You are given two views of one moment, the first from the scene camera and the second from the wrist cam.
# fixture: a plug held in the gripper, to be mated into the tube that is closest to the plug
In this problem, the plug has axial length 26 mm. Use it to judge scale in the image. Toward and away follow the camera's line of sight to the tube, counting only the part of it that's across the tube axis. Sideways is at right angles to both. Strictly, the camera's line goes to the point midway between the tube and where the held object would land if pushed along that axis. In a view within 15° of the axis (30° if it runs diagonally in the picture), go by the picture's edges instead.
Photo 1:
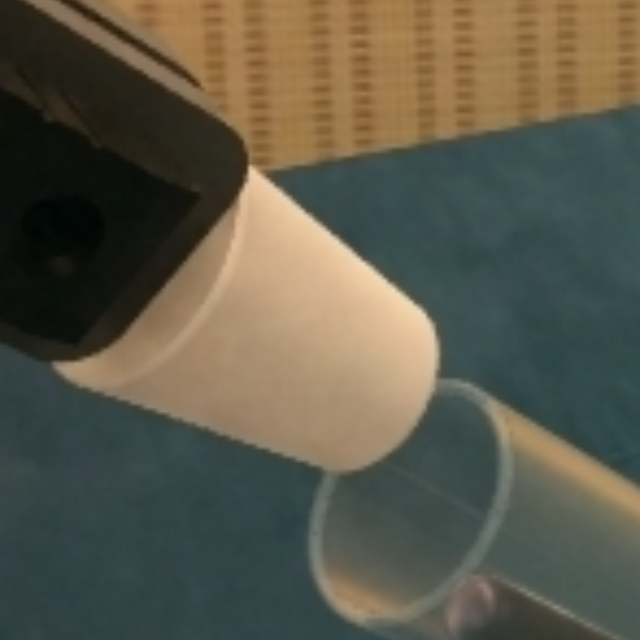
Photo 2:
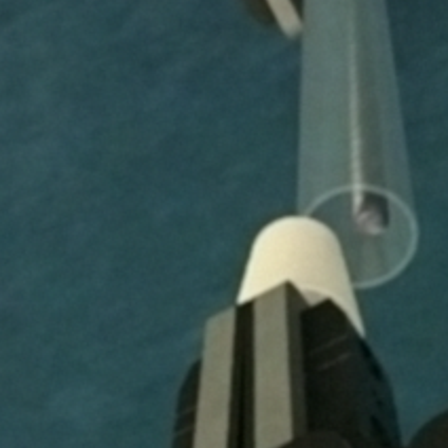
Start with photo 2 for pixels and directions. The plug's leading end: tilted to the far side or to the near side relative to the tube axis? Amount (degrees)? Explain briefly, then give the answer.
If it were straight, the plug would be seen about 32° from end-on
It's seen about 32° from end-on
Its tail end leans 32 - 32 = 0°
=> 0 degrees
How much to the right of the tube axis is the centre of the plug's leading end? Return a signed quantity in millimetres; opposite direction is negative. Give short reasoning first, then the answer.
Leading end at (296, 253), tube at (357, 239)
Gap along the axis ≈ 1.7 mm
Pushed straight in, it lands at (296, 248)
Its miss has a component of 60.3 px left
Scale that way ≈ 5.74 px/mm
Offset = 60.3 / 5.74 = 10.5 mm
=> -10.5
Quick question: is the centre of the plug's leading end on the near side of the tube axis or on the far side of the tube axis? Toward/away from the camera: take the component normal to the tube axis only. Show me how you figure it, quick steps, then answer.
Photo 2: leading end at (296, 253), tube at (357, 239)
Photo 1: leading end at (371, 388), tube at (405, 499)
Let g be the gap along the axis, d the offset away from photo 2's camera, and s the offset to the right in photo 2
s ≈ -10.5 mm
In photo 2 it looks 1.6 mm out along the axis: 0.52 g + 0.85 d + 0.05 s = 1.6
In photo 1 it looks 6.8 mm out along the axis: 0.75 g + 0.48 d - 0.46 s = 6.8
Solving: g = 1.7 mm, d = 1.5 mm
=> Far side
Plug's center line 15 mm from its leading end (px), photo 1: (240, 313)
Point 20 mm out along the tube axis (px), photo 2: (360, 305)
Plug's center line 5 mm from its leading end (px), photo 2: (296, 269)
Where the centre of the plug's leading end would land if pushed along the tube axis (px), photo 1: (385, 396)
